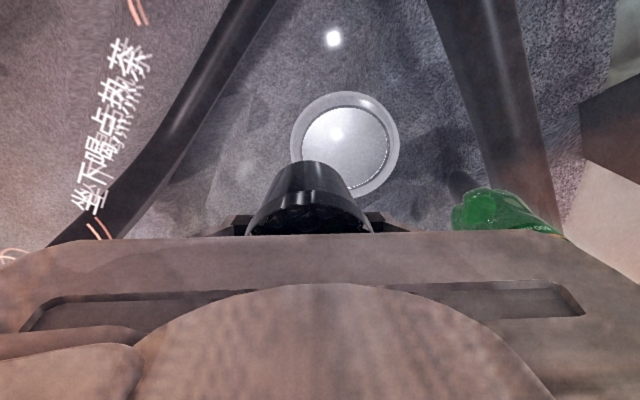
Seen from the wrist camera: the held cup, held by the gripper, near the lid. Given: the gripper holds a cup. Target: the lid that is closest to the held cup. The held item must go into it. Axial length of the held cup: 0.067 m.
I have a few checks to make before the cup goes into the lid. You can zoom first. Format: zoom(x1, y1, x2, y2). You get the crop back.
zoom(220, 40, 460, 280)
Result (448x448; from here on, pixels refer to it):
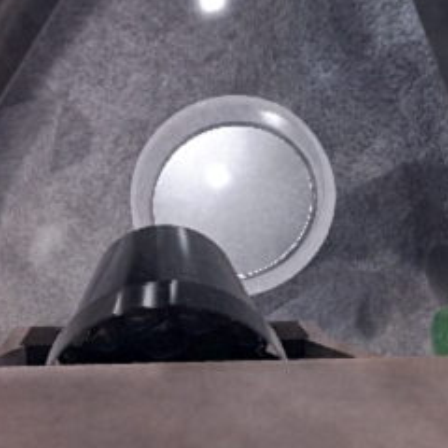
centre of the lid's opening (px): [233, 210]
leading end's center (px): [164, 289]
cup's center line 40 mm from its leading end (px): [166, 355]
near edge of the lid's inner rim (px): [226, 120]
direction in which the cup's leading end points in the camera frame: [-0.05, -0.49, 0.87]
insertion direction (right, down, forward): [-0.03, -0.51, 0.86]
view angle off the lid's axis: 23°
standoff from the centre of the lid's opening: 4.1 mm
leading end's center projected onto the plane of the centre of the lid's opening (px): [164, 284]

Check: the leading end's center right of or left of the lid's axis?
left

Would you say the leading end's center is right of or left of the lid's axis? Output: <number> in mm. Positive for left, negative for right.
26.9

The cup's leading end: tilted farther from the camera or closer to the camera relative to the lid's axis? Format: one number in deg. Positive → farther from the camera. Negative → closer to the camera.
1

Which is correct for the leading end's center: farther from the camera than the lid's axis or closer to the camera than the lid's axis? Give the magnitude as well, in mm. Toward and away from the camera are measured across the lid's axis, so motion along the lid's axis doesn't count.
farther, 24.9 mm

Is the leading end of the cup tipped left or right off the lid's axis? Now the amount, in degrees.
left, 1°
